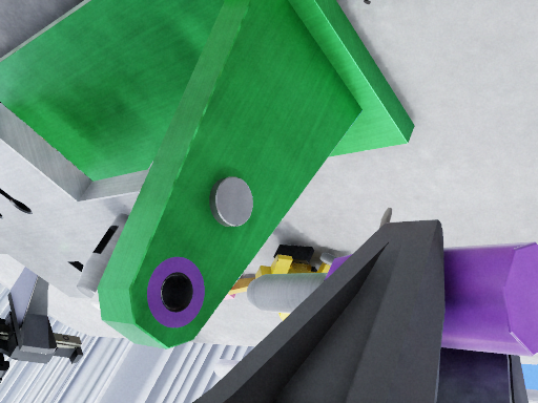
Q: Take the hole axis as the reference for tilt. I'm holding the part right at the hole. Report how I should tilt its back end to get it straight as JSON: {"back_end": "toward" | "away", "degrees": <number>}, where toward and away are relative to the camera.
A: {"back_end": "away", "degrees": 8.3}
